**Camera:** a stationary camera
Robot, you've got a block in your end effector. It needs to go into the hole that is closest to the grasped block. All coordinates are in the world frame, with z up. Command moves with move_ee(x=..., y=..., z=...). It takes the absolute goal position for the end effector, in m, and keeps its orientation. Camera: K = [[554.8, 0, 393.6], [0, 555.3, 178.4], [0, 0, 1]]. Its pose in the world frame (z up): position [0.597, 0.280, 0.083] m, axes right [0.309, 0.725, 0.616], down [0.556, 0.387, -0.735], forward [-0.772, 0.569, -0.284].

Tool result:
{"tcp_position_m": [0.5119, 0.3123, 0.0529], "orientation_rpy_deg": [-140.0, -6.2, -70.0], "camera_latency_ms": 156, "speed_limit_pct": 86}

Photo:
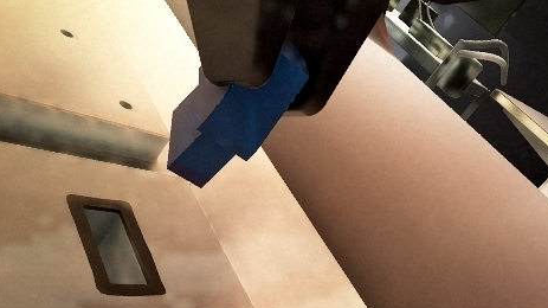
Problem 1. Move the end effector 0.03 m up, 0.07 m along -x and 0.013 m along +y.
move_ee(x=0.4419, y=0.3253, z=0.0829)
